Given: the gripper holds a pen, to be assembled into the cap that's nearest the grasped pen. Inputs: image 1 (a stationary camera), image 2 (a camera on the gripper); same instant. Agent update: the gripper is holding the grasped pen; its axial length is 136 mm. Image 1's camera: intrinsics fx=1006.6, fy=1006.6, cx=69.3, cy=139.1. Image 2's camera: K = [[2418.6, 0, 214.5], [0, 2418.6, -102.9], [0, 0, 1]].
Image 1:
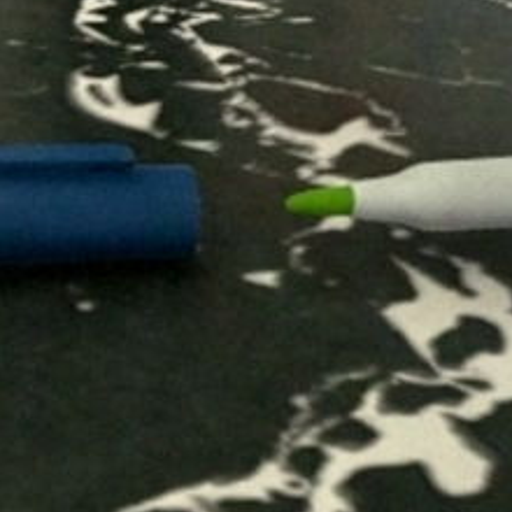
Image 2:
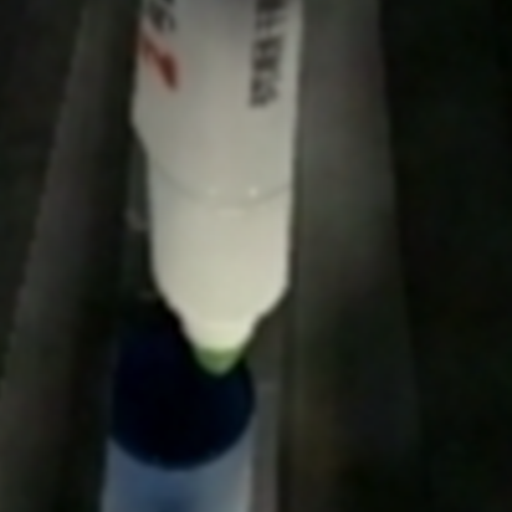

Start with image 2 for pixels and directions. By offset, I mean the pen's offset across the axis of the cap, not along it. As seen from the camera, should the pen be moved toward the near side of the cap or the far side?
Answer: far
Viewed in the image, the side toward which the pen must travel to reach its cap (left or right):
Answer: Left
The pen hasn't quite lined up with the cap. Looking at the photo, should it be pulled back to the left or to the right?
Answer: It should be pulled back to the left.
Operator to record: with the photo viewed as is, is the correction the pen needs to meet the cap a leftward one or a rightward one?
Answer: Leftward
